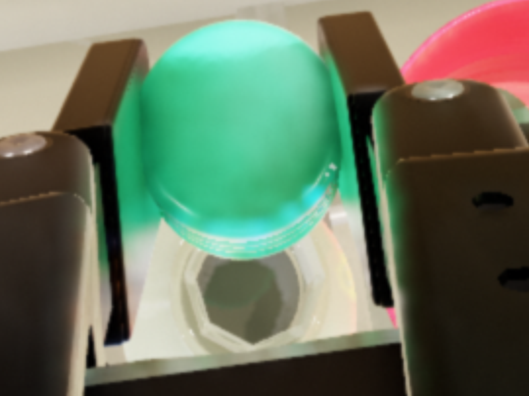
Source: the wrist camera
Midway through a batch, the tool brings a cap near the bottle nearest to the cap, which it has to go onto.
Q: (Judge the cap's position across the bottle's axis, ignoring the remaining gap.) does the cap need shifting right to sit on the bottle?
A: yes
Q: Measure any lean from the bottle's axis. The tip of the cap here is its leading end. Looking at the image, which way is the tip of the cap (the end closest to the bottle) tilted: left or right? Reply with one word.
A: right
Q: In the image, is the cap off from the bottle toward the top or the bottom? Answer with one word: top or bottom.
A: top
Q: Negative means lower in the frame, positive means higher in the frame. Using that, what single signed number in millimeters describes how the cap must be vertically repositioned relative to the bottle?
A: -13 mm
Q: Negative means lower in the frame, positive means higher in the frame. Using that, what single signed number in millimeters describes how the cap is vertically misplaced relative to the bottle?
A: +13 mm
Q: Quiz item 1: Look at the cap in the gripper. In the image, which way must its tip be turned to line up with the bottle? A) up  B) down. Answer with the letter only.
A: A
